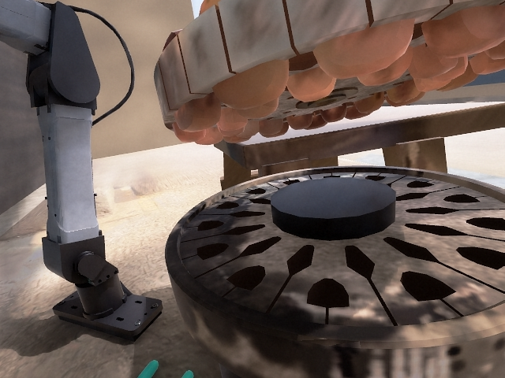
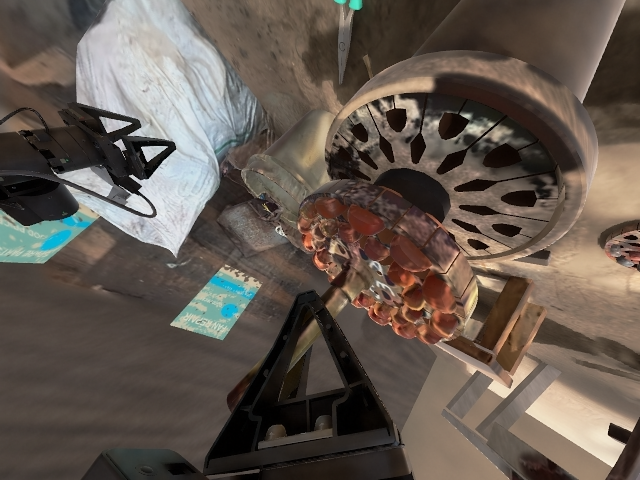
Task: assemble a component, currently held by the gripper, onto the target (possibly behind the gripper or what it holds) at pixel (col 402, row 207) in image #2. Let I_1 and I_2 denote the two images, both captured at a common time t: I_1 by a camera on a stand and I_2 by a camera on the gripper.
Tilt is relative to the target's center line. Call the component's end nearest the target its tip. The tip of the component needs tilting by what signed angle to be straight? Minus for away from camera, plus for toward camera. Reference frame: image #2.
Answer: +10.3°

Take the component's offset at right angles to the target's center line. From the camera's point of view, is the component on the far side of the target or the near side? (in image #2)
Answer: The far side

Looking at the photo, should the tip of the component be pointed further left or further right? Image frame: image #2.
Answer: It should be pointed further left.

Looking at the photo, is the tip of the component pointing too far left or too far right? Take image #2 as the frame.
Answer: It's pointing too far right.

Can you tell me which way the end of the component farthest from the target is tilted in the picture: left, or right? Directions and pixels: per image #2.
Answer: Left
